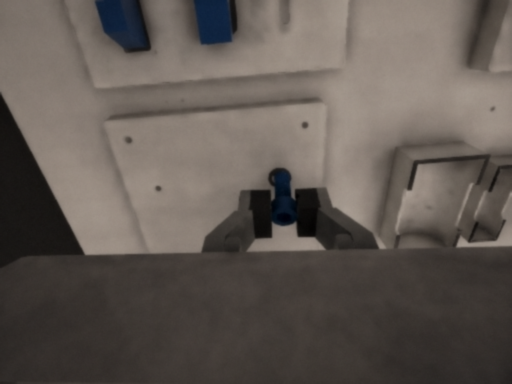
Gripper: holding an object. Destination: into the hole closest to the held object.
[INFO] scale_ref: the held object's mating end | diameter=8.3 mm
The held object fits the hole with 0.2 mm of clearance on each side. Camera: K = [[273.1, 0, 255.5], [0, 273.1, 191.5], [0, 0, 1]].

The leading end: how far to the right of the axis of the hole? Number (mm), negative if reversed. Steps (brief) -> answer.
Leading end at (281, 176), hole at (279, 178)
Gap along the axis ≈ 5.5 mm
Pushed straight in, it lands at (280, 172)
Its miss has a component of 2.3 px to the right
Scale that way ≈ 1.8 px/mm
Offset = 2.3 / 1.8 = 1.3 mm
Final answer: 1.3
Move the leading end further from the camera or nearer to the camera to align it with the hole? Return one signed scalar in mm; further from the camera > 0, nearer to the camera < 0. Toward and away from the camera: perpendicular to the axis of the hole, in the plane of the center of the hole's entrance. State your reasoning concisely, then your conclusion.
Leading end at (281, 176), hole at (279, 178)
Gap along the axis ≈ 5.5 mm
Pushed straight in, it lands at (280, 172)
Its miss has a component of 5.6 px nearer to the camera
Scale that way ≈ 1.6 px/mm
Offset = 5.6 / 1.6 = 3.5 mm
Final answer: 3.5
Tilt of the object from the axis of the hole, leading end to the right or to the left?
Right
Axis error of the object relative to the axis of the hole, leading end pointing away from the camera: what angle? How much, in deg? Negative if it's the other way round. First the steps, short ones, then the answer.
Leading end at (281, 176)
20 mm back along its center line: (283, 203)
If it were straight, that would be at (286, 195)
The difference has a component of 8.1 px further from the camera
At about 1.76 px/mm, that's 8.1 / 1.76 = 4.6 mm
Its tail end leans asin(4.6 / 20) = 13° that way, so its leading end points nearer to the camera
Final answer: -13
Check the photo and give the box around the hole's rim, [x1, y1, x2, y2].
[271, 170, 287, 184]
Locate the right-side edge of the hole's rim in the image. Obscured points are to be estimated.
(287, 176)
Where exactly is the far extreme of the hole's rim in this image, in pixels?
(281, 184)
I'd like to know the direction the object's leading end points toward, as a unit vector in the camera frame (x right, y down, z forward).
[0.03, -0.70, 0.71]
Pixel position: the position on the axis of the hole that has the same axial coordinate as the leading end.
(280, 182)
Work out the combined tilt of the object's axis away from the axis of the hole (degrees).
15°
